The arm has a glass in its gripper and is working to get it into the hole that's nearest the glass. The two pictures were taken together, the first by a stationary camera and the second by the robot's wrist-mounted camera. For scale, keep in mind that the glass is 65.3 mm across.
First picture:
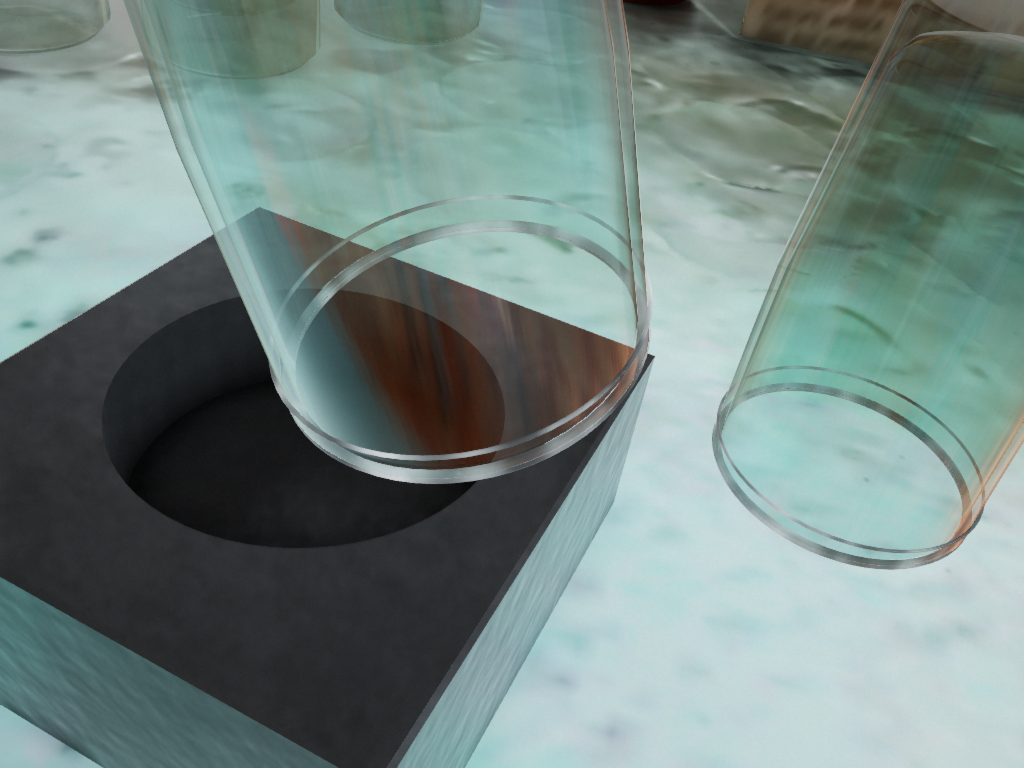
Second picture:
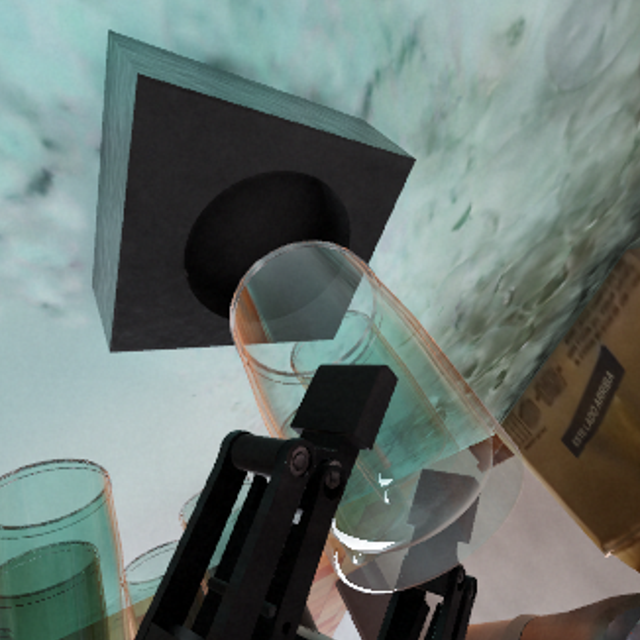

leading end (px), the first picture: (464, 338)
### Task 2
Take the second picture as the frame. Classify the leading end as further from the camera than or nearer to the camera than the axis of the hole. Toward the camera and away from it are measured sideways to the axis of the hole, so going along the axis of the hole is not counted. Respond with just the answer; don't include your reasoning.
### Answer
further
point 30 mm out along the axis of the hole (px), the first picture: (309, 249)
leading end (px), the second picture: (307, 313)
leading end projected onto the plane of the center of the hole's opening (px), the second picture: (296, 297)
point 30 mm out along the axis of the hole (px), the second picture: (307, 301)
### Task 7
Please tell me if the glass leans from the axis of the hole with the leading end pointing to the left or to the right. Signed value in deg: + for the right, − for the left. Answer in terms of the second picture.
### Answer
1.4
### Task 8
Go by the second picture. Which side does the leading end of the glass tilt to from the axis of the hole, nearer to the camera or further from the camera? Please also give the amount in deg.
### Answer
further, 16.6 degrees
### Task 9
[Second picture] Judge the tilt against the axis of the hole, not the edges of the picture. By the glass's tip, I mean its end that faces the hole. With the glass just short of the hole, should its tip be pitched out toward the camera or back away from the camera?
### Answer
Out toward the camera
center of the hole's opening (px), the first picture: (312, 397)
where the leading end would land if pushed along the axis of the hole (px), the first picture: (459, 388)
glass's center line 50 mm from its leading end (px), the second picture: (348, 379)
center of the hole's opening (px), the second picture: (274, 255)
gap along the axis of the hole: 11.2 mm
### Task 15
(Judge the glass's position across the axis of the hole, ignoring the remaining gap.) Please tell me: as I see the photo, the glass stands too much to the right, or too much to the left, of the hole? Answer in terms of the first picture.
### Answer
Too much to the right
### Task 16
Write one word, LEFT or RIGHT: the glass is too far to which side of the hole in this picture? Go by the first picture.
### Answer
RIGHT
